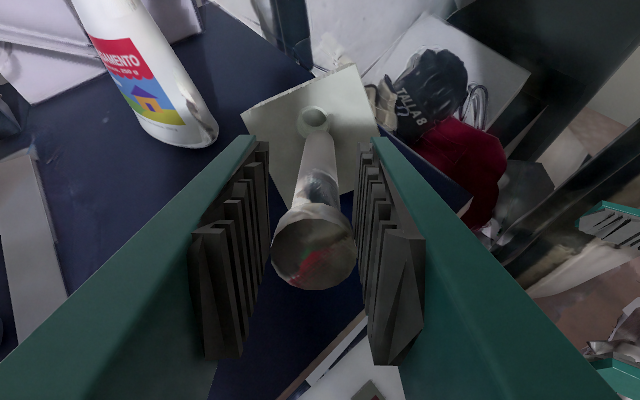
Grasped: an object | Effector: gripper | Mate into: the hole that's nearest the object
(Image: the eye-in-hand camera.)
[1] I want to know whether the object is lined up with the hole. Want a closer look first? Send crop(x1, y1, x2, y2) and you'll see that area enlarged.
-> crop(260, 90, 370, 200)
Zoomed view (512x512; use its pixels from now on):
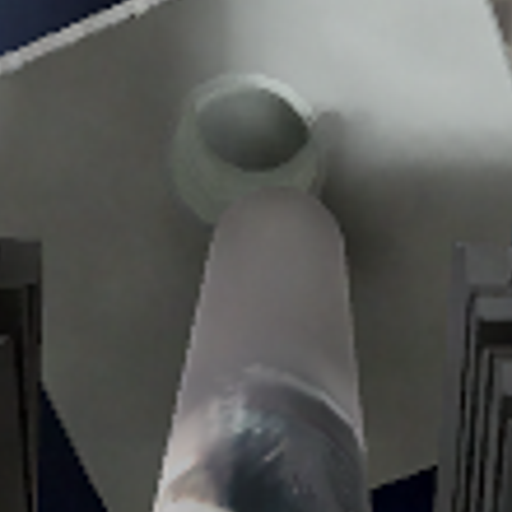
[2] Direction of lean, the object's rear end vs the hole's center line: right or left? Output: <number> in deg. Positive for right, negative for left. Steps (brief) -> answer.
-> Leading end at (277, 251)
50 mm back along its center line: (269, 400)
If it were straight, that would be at (264, 387)
The difference has a component of 5.3 px right
At about 11.25 px/mm, that's 5.3 / 11.25 = 0.5 mm
Its rear end leans asin(0.5 / 50) = 1° that way, so its leading end points left
=> 1
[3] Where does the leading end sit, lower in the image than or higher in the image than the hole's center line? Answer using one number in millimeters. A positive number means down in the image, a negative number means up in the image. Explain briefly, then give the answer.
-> Leading end at (277, 251), hole at (243, 159)
Gap along the axis ≈ 2.0 mm
Pushed straight in, it lands at (278, 247)
Its miss has a component of 87.8 px down in the image
Scale that way ≈ 8.35 px/mm
Offset = 87.8 / 8.35 = 10.5 mm
=> 10.5
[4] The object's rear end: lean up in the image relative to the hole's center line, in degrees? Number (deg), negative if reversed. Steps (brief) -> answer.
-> Leading end at (277, 251)
50 mm back along its center line: (269, 400)
If it were straight, that would be at (264, 387)
The difference has a component of 13.3 px down in the image
At about 10.67 px/mm, that's 13.3 / 10.67 = 1.2 mm
Its rear end leans asin(1.2 / 50) = 1° that way, so its leading end points up in the image
=> -1
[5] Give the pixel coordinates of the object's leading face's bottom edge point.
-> (277, 315)
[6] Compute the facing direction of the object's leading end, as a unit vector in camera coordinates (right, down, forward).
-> [0.01, -0.43, 0.90]
